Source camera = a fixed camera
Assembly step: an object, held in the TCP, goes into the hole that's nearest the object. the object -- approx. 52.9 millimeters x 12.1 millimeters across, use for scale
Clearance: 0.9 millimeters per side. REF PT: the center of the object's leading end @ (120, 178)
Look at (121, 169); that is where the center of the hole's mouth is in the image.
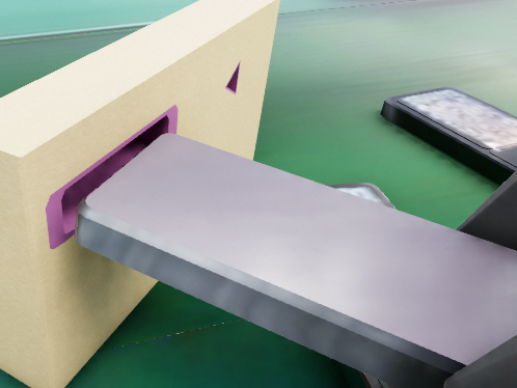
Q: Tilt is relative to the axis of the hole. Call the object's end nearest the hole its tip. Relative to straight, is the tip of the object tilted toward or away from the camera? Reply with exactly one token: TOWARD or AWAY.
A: TOWARD

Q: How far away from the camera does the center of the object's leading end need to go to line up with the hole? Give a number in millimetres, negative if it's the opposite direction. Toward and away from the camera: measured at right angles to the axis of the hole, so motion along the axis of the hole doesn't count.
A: 5

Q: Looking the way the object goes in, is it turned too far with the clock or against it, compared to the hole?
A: With it

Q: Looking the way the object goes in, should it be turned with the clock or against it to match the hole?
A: Against it

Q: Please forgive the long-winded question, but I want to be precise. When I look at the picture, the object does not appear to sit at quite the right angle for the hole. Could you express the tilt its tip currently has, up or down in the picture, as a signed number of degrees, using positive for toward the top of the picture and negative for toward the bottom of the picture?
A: +2°

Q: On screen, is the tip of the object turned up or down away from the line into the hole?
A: up

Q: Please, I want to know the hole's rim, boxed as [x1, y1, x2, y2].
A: [62, 118, 169, 230]

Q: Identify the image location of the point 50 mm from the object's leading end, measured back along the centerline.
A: (297, 247)

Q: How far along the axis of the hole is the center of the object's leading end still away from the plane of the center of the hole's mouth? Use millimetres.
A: 4 mm

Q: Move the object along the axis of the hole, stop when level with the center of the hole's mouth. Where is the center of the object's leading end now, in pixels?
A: (110, 175)

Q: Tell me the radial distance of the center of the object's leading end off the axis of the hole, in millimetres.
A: 6 mm

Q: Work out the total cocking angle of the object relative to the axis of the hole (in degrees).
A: 7 degrees
